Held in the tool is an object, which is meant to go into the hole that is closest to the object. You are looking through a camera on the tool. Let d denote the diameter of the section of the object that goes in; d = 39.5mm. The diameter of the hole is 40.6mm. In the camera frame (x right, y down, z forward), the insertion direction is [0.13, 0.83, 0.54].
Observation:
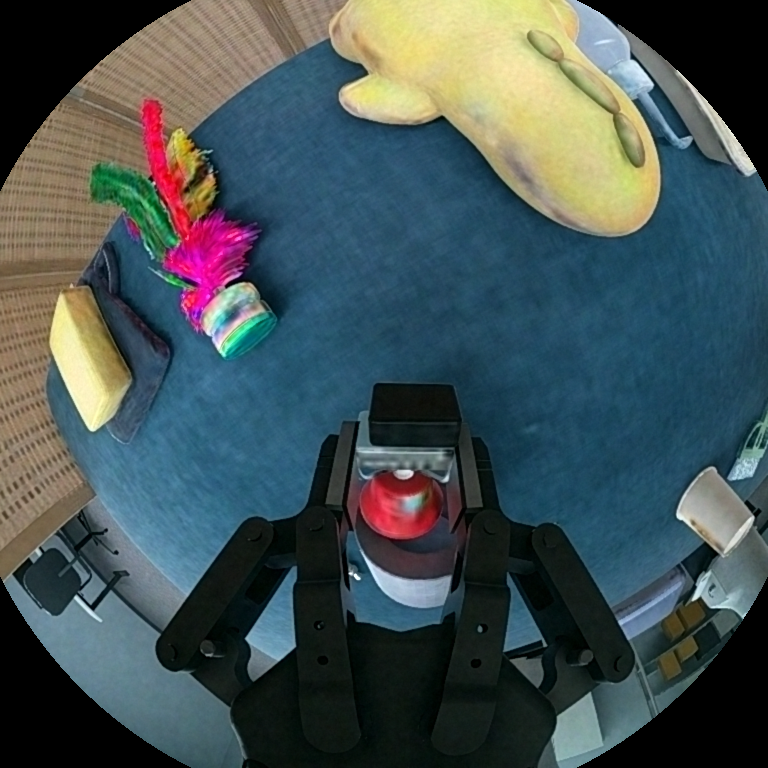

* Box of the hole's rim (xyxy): [381, 483, 465, 553]
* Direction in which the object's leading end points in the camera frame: [0.01, 0.83, 0.55]
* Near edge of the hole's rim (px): (428, 553)
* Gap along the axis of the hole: 2.2 mm
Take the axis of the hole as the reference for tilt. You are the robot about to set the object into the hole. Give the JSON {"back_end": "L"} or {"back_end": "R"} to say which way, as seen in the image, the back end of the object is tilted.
{"back_end": "R"}
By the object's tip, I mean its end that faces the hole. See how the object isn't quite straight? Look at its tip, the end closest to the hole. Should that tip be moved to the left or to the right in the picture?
Right
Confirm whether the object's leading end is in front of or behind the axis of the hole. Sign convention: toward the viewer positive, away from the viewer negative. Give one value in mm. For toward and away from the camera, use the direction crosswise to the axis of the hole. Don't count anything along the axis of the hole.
-6.5
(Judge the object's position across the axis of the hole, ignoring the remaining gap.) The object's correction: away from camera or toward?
Toward the camera.
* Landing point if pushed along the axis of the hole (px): (401, 507)
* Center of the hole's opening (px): (423, 515)
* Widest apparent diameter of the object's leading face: 80 px
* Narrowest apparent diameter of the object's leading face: 65 px
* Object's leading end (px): (401, 505)
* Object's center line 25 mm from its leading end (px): (403, 473)
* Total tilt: 6.9 degrees
